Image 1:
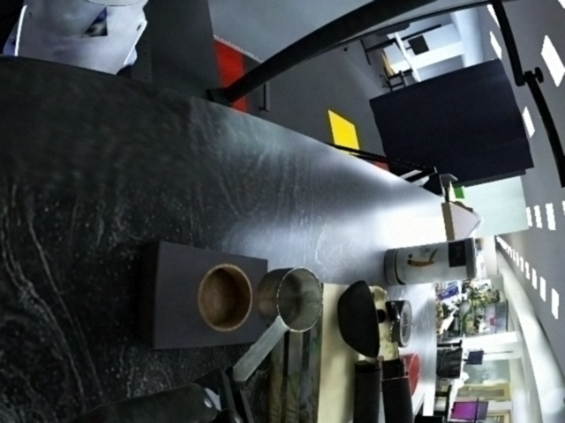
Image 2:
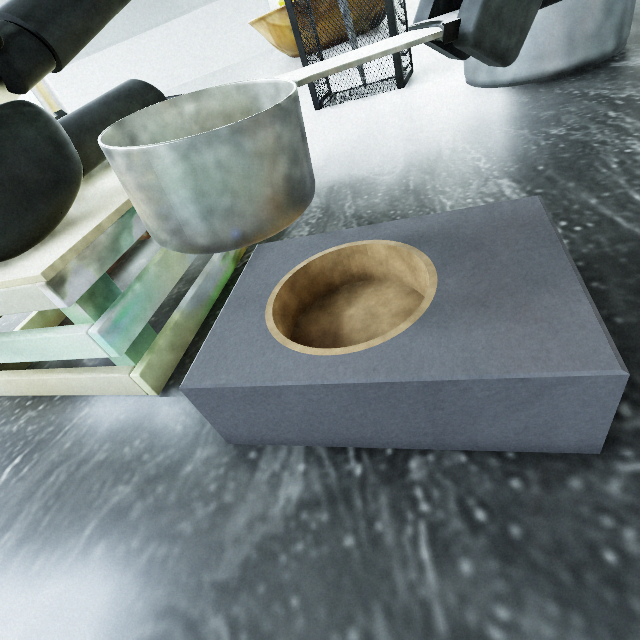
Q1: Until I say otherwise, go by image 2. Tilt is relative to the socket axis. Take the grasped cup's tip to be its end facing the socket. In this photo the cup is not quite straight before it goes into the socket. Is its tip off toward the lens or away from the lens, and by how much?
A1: Away from the lens, 3°

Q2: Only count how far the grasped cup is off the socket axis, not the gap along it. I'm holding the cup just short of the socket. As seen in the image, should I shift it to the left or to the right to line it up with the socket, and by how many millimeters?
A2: To the right, 19.7 mm

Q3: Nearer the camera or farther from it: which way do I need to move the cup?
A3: Nearer the camera.

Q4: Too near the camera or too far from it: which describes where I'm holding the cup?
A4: Too far from it.

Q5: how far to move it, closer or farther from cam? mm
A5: closer, 7.9 mm

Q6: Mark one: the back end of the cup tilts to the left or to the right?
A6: right

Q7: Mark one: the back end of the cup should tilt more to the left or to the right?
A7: left

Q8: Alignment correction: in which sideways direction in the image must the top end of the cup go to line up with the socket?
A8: Left
